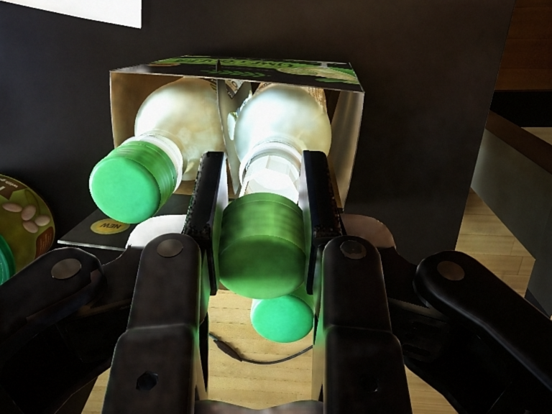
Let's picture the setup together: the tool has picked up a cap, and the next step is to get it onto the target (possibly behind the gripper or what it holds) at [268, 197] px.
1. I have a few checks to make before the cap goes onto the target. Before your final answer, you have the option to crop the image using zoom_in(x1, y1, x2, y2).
zoom_in(140, 140, 310, 310)
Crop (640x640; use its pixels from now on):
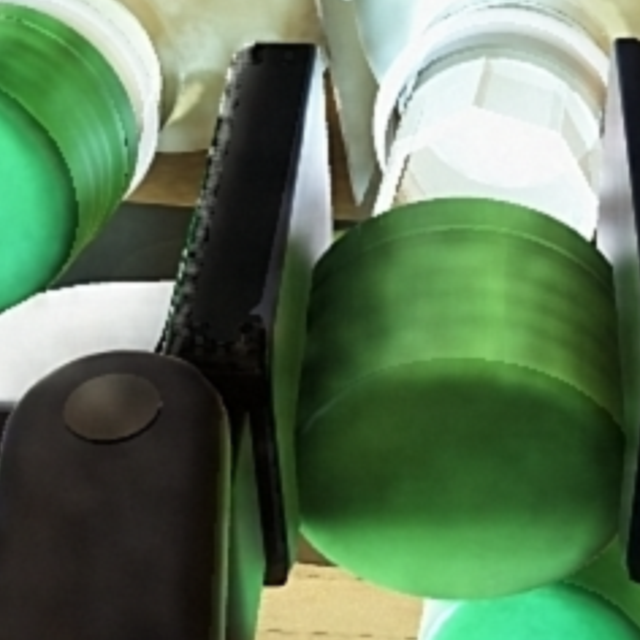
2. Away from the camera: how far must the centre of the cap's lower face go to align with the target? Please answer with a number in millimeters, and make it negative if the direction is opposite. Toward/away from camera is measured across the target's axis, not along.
0
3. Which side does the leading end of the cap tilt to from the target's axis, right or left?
Left
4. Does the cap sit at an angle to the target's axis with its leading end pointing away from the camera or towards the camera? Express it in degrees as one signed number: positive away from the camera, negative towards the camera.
-12
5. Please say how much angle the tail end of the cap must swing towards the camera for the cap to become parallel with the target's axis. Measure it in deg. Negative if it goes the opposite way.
12
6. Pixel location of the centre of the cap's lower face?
[464, 327]
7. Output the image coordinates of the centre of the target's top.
[485, 216]
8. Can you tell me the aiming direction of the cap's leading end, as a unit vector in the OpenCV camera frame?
[-0.01, -0.63, 0.77]
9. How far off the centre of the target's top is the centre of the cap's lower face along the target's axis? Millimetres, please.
20 mm
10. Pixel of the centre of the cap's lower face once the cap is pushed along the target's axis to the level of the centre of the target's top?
[488, 219]
